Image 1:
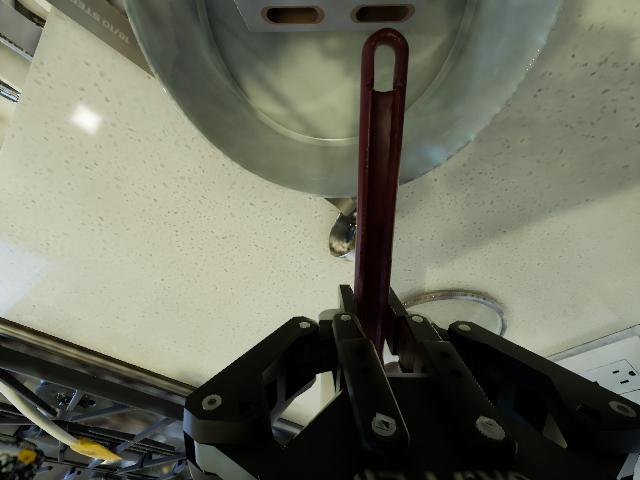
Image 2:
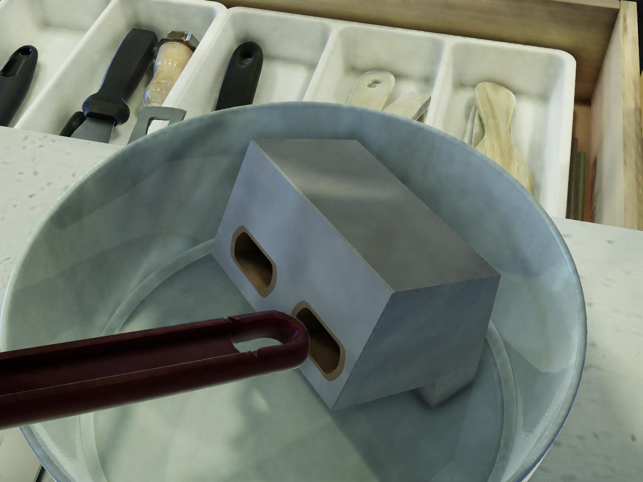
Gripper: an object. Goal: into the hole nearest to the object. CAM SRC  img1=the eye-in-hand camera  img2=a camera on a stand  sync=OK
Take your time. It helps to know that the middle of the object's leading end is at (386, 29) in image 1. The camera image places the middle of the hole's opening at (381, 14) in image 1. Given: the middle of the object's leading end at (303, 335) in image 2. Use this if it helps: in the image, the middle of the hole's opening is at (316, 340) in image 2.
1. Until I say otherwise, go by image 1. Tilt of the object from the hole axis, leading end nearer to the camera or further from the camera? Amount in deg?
nearer, 1°
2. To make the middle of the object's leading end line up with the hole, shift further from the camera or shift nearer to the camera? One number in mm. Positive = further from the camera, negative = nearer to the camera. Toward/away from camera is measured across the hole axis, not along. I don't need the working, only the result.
4
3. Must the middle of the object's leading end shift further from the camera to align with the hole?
yes
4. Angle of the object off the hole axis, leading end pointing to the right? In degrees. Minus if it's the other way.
1
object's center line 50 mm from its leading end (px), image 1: (379, 152)
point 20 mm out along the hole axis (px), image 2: (263, 350)
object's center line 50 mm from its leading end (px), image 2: (149, 363)
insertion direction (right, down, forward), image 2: [0.76, -0.07, 0.65]
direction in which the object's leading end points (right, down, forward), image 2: [0.77, -0.07, 0.63]
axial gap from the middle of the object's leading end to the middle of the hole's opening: 8 mm
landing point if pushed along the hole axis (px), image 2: (324, 331)
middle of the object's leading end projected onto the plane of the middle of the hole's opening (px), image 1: (387, 7)
